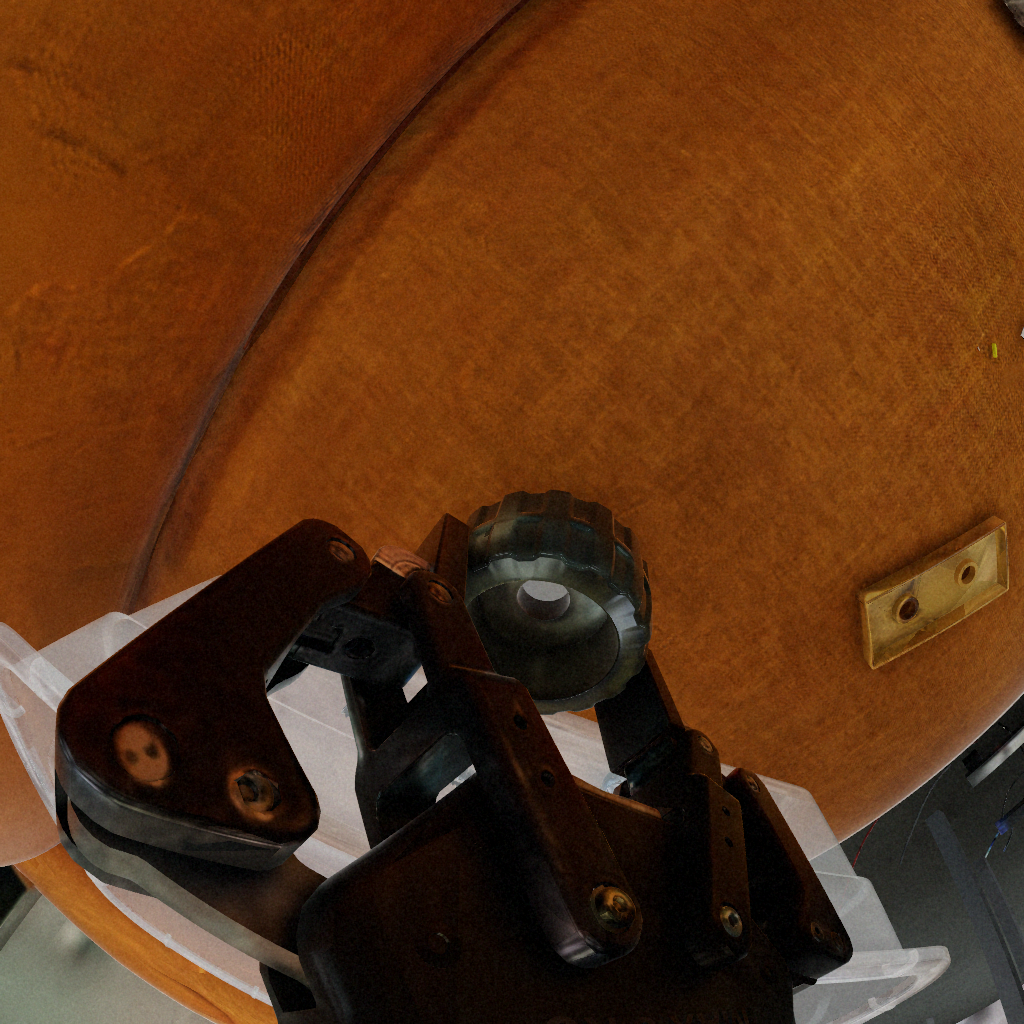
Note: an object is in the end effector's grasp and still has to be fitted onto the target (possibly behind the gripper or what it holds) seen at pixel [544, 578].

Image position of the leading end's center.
[546, 579]
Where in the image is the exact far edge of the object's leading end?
[535, 651]
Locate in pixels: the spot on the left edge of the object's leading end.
[447, 564]
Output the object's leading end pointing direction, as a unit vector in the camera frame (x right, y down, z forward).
[0.14, -0.47, 0.87]
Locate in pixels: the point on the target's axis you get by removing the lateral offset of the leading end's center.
[543, 587]
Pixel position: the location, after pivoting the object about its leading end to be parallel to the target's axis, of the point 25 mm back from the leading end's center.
[539, 624]
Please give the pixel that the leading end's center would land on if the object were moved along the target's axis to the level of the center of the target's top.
[547, 570]
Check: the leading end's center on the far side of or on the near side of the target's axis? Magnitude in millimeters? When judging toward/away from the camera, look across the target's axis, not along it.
Near side, 2.8 mm
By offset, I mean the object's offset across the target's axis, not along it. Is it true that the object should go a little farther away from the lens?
Yes
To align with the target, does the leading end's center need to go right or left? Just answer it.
Left
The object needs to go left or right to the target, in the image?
Left
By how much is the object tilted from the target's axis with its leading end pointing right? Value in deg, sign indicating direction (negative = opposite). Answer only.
0.2
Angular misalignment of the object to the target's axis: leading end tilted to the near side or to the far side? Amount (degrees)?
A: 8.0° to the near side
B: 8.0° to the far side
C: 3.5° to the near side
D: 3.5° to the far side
A
